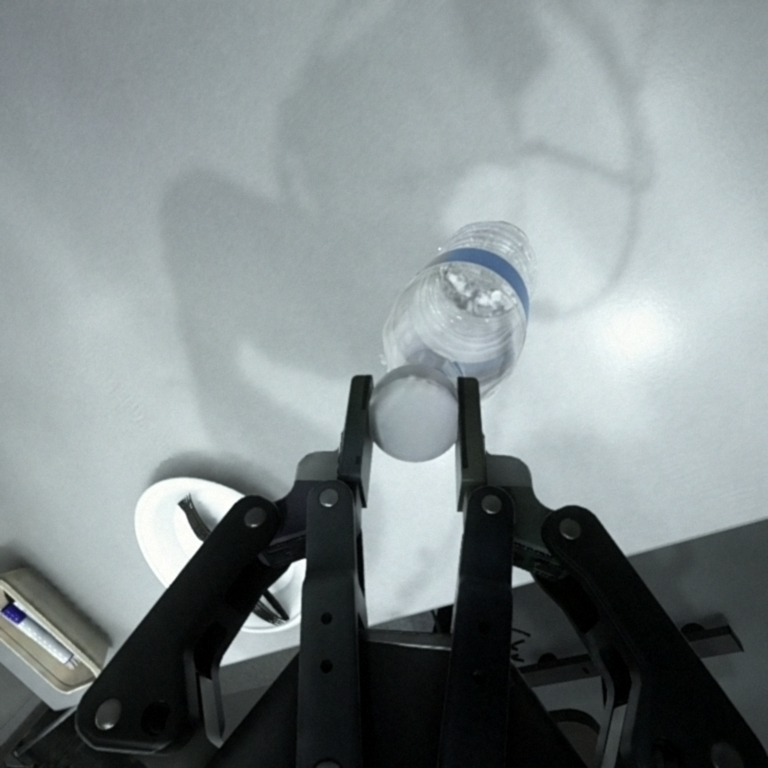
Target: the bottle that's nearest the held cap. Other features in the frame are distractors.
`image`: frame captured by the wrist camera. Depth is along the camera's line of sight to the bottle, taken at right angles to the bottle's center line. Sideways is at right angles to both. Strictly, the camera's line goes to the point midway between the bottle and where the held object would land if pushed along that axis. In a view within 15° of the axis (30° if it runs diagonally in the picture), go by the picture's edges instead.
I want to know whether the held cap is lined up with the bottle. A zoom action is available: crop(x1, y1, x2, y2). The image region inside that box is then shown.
crop(320, 310, 510, 500)
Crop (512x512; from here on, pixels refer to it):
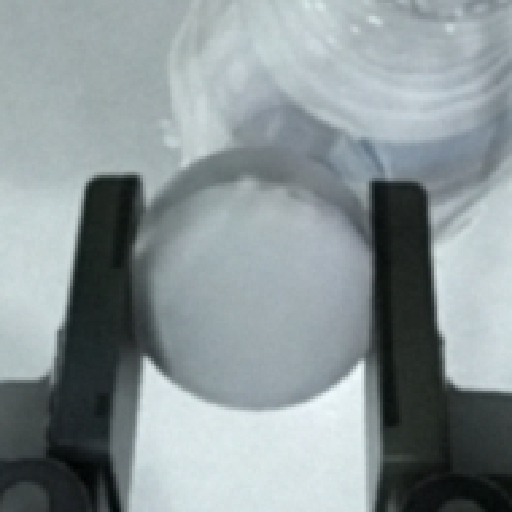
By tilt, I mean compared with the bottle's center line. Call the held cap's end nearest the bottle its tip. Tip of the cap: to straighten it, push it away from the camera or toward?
Toward
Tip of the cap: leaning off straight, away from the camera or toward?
Away
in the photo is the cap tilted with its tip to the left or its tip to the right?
left
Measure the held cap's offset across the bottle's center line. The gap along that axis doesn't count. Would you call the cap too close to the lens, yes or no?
Yes
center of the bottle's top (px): (286, 218)
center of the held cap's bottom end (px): (256, 258)
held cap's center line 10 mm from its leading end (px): (253, 294)
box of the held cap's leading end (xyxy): [135, 143, 378, 365]
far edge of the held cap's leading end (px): (210, 356)
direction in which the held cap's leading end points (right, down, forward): [0.09, -0.37, 0.92]
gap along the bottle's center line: 15.9 mm
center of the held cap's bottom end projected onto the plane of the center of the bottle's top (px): (285, 200)
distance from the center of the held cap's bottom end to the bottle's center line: 2.5 mm
